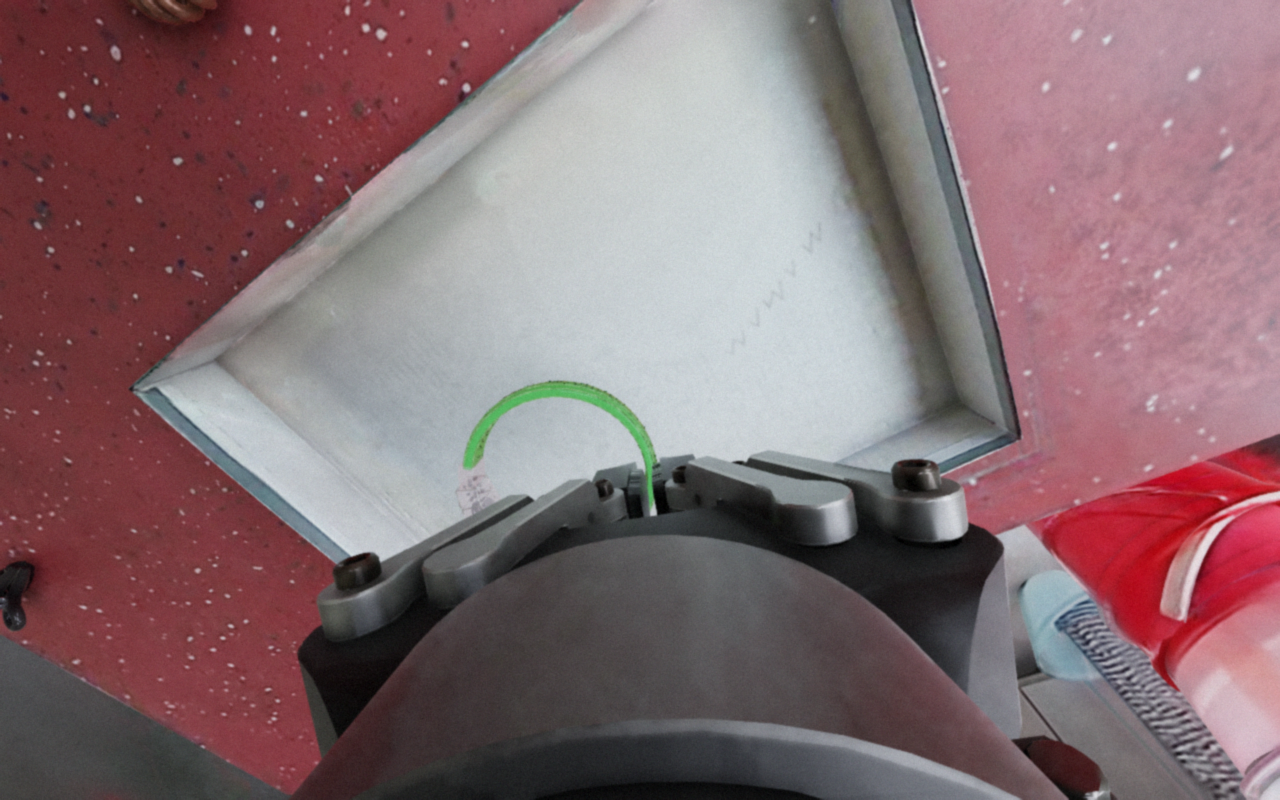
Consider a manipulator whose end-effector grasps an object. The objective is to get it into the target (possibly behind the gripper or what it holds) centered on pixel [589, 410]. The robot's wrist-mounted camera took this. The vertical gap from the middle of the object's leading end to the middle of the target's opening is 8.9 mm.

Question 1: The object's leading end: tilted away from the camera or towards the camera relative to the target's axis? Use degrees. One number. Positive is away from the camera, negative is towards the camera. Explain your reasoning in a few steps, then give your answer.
Leading end at (561, 470)
10 mm back along its center line: (557, 480)
If it were straight, that would be at (557, 485)
The difference has a component of 4.0 px towards the camera
At about 2.09 px/mm, that's 4.0 / 2.09 = 1.9 mm
Its rear end leans asin(1.9 / 10) = 11° that way, so its leading end points away from the camera
=> 11
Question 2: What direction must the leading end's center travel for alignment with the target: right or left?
right
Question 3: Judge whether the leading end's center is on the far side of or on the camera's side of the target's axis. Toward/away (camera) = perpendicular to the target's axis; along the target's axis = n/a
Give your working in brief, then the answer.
Leading end at (561, 470), target at (589, 410)
Gap along the axis ≈ 8.9 mm
Pushed straight in, it lands at (565, 458)
Its miss has a component of 52.0 px away from the camera
Scale that way ≈ 2.06 px/mm
Offset = 52.0 / 2.06 = 25.2 mm
=> far side
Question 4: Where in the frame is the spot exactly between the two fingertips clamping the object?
(649, 466)
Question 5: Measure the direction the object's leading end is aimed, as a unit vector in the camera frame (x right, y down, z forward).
[-0.03, -0.24, 0.97]
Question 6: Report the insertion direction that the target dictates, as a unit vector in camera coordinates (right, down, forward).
[0.00, -0.43, 0.90]
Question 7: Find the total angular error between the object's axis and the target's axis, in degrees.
11 degrees
